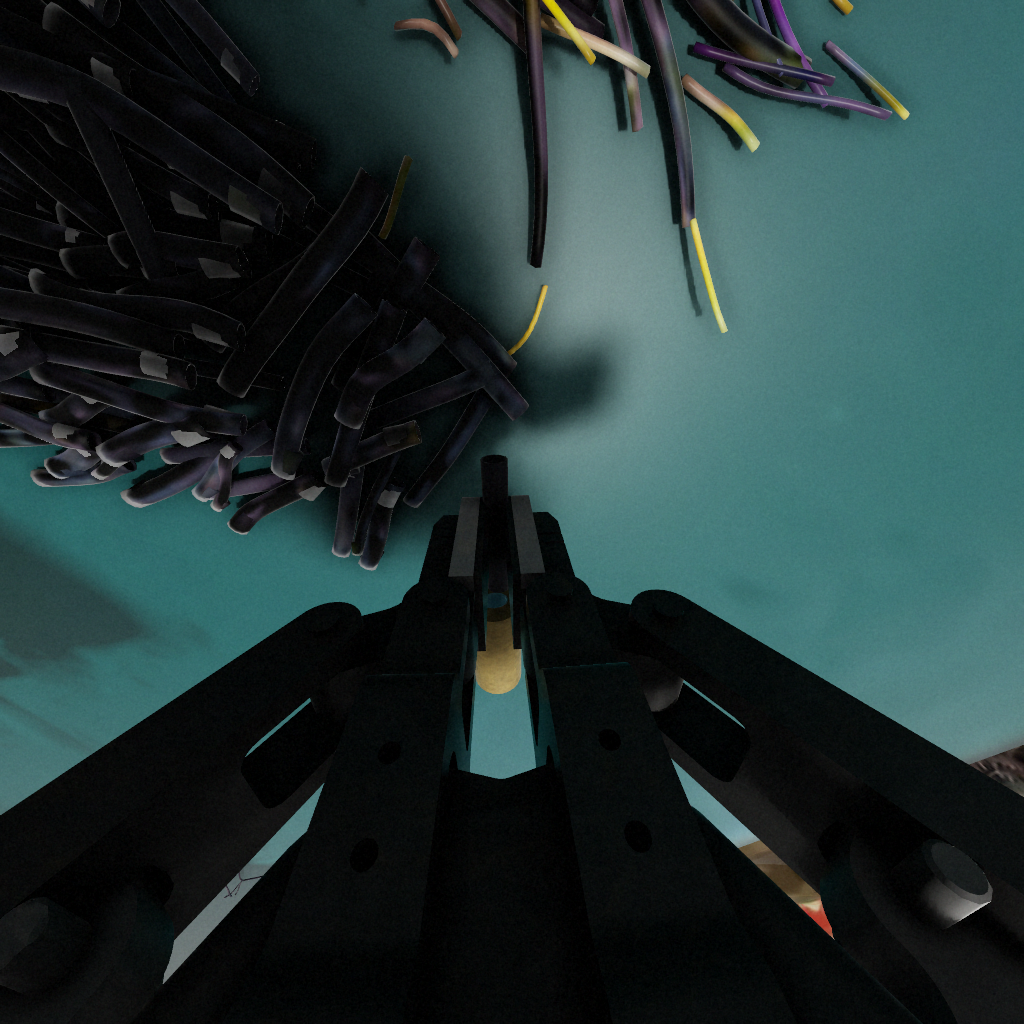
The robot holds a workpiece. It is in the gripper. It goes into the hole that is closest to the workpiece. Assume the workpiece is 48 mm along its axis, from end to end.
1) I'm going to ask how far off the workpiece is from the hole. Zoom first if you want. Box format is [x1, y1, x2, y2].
[430, 480, 590, 640]
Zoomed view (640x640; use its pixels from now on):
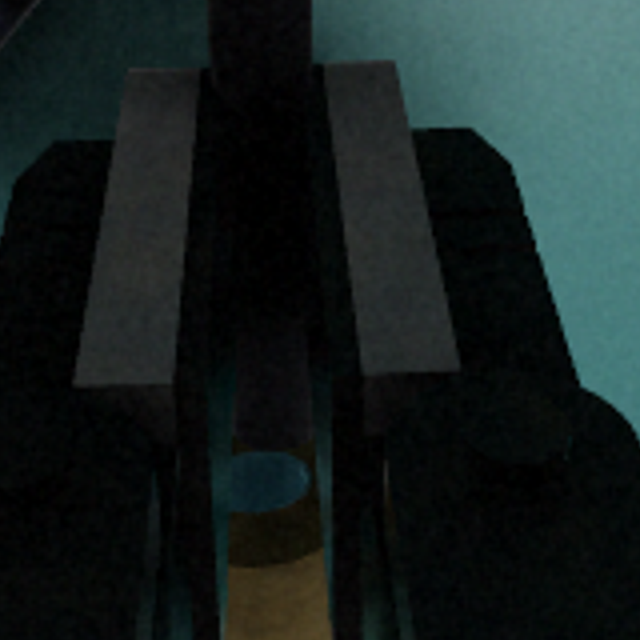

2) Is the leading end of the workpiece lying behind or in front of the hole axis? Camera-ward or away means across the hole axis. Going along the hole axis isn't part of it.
in front

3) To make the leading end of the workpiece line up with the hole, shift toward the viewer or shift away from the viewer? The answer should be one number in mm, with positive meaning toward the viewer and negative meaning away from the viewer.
-2.2

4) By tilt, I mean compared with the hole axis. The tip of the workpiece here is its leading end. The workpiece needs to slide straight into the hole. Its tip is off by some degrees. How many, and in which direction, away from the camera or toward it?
3 degrees, away from the camera.
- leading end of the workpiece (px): (274, 429)
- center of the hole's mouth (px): (256, 481)
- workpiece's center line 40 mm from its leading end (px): (259, 22)
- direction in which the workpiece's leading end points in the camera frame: [0.00, 0.78, 0.62]
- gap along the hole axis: 8.4 mm
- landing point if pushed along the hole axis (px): (277, 499)
